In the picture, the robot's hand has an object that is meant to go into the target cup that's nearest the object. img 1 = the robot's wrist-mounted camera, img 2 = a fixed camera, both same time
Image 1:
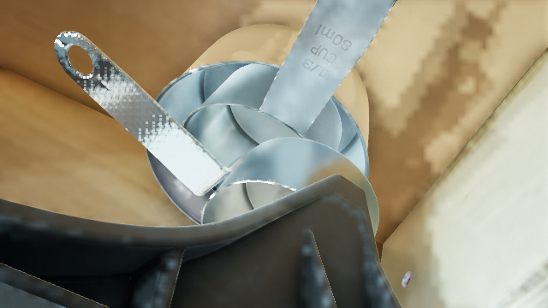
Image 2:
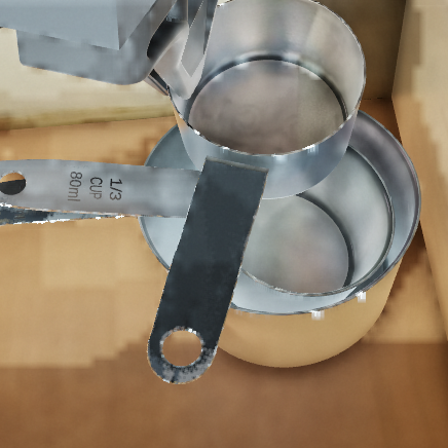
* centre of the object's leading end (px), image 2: (266, 127)
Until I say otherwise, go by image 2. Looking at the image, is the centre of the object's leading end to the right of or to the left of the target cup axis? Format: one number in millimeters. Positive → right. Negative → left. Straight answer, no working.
-3.0
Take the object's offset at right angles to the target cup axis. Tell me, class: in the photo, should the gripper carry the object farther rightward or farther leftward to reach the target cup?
It should carry it farther rightward.
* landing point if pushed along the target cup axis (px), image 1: (309, 189)
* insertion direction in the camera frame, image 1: [0.25, -0.59, 0.77]
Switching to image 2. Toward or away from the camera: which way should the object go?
Toward the camera
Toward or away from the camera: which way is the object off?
Away from the camera
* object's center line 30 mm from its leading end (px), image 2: (269, 69)
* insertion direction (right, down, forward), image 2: [0.09, 0.52, 0.85]
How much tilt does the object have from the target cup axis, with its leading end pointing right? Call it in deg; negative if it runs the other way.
-2
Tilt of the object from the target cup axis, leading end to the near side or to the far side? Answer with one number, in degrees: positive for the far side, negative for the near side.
+8
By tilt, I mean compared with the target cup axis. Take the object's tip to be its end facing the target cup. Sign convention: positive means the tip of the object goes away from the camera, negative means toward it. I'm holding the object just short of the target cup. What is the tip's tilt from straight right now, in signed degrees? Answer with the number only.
8
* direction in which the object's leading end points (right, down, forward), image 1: [0.38, -0.55, 0.74]
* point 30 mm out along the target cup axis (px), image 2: (276, 127)
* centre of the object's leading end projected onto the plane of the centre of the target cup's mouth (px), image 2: (266, 137)
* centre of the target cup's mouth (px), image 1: (254, 166)
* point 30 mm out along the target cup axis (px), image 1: (228, 222)
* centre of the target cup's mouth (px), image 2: (276, 191)
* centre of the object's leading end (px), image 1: (307, 197)
